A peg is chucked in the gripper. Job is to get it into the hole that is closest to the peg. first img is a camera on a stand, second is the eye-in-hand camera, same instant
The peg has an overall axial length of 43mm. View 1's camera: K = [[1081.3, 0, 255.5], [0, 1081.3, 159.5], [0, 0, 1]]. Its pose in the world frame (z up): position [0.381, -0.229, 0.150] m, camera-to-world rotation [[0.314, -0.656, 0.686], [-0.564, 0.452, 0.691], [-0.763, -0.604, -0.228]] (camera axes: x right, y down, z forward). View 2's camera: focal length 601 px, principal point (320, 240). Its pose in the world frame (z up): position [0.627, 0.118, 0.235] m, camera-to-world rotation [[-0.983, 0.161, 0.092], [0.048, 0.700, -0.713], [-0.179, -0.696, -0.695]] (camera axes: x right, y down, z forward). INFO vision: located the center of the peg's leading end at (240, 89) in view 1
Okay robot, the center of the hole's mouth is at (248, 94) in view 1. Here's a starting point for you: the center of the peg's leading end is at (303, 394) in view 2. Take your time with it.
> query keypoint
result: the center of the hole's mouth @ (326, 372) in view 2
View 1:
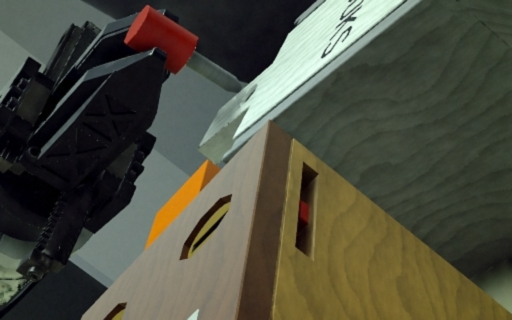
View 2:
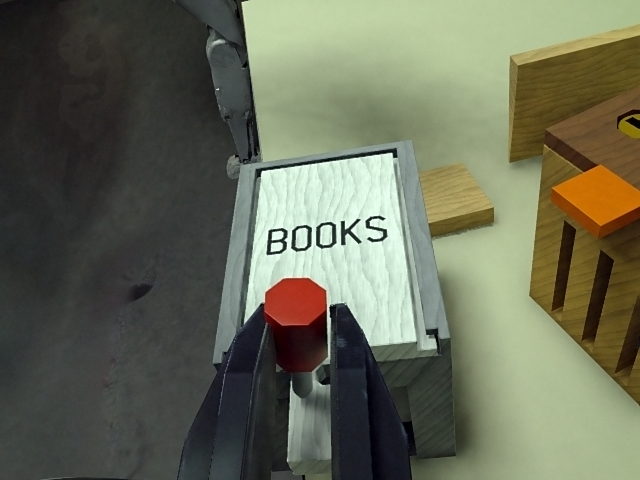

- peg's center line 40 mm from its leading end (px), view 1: (144, 29)
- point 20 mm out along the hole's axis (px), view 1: (203, 57)
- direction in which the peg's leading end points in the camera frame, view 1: [0.81, 0.49, 0.33]
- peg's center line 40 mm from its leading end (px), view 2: (296, 308)
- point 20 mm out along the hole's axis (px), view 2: (314, 333)
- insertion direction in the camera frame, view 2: [0.18, 0.70, 0.70]
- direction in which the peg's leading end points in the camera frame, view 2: [0.02, 0.71, 0.70]
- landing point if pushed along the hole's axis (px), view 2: (304, 397)
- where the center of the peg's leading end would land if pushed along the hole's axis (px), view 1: (243, 92)
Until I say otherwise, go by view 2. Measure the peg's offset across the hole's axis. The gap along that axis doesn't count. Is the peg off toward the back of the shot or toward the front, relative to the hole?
Toward the front
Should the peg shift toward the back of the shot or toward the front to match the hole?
Toward the back
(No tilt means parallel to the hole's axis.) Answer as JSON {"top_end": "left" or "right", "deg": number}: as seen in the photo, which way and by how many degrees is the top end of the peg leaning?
{"top_end": "right", "deg": 9}
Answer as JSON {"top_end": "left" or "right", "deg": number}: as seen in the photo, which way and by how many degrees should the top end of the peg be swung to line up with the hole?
{"top_end": "left", "deg": 9}
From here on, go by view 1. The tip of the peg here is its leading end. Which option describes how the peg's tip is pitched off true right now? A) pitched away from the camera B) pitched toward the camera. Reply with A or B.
A
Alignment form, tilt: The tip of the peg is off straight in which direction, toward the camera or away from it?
The tip is off straight by 6° away from the camera.
